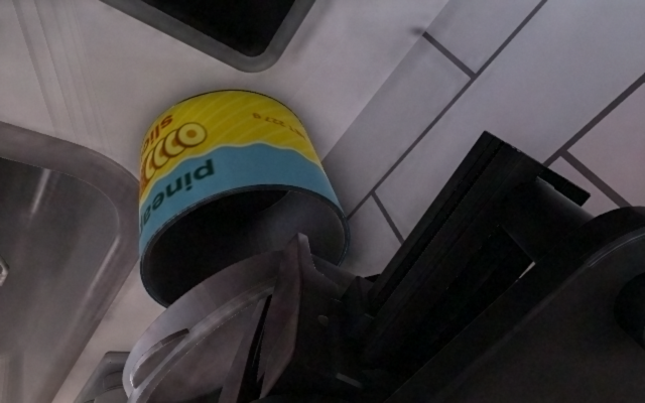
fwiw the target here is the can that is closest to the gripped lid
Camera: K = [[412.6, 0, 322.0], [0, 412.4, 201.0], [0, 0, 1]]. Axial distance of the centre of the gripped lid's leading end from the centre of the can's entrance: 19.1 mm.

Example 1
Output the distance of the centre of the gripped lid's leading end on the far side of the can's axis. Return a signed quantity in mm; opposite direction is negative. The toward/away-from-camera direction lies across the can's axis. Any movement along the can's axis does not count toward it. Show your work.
Leading end at (234, 328), can at (252, 262)
Gap along the axis ≈ 19.1 mm
Pushed straight in, it lands at (224, 273)
Its miss has a component of 4.7 px to the far side
Scale that way ≈ 1.93 px/mm
Offset = 4.7 / 1.93 = 2.4 mm
So: +2.4
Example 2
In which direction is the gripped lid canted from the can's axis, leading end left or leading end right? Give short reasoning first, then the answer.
Leading end at (234, 328)
10 mm back along its center line: (252, 357)
If it were straight, that would be at (240, 362)
The difference has a component of 13.1 px right
At about 3.92 px/mm, that's 13.1 / 3.92 = 3.3 mm
Its rear end leans asin(3.3 / 10) = 19° that way, so its leading end points left
So: Left
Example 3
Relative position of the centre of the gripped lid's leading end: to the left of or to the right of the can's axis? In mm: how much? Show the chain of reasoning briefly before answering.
Leading end at (234, 328), can at (252, 262)
Gap along the axis ≈ 19.1 mm
Pushed straight in, it lands at (224, 273)
Its miss has a component of 29.7 px left
Scale that way ≈ 3.32 px/mm
Offset = 29.7 / 3.32 = 8.9 mm
So: Left, 8.9 mm
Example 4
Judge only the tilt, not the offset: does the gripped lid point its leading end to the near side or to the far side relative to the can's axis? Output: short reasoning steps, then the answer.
If it were straight, the gripped lid would be seen about 61° from end-on
It's seen about 64° from end-on
Its rear end leans 64 - 61 = 3° to the far side, so its leading end points to the near side
So: Near side
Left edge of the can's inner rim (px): (150, 286)
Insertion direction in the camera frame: [-0.30, -0.69, 0.66]
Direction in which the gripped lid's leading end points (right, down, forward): [-0.60, -0.61, 0.52]
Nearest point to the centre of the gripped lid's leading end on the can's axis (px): (265, 316)
